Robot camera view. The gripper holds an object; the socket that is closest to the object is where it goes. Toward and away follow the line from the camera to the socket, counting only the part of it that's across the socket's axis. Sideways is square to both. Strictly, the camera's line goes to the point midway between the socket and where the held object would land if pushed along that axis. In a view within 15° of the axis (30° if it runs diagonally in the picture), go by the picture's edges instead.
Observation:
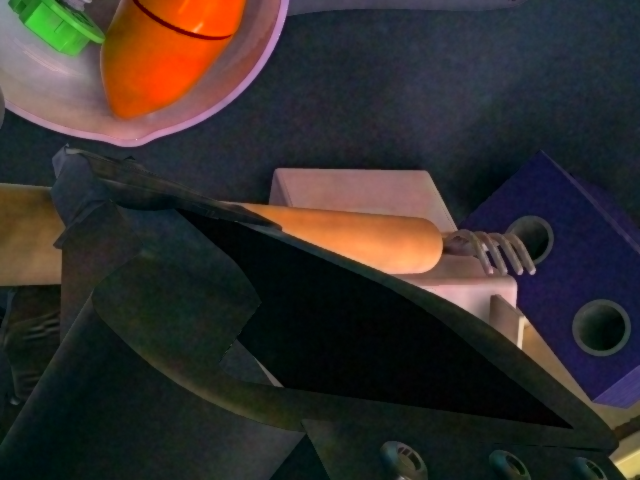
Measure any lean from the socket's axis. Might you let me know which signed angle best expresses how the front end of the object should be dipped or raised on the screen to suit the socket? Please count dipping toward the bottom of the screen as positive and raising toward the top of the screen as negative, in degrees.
+12°

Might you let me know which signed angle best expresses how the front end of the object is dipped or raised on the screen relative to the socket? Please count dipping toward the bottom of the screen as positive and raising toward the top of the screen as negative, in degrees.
-12°

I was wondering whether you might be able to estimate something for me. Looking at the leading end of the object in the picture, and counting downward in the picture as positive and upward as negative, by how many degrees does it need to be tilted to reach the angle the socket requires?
+12°

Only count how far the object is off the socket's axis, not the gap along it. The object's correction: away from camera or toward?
Toward the camera.

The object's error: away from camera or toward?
Away from the camera.

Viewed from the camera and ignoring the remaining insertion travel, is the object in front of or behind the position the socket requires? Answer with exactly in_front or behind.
behind
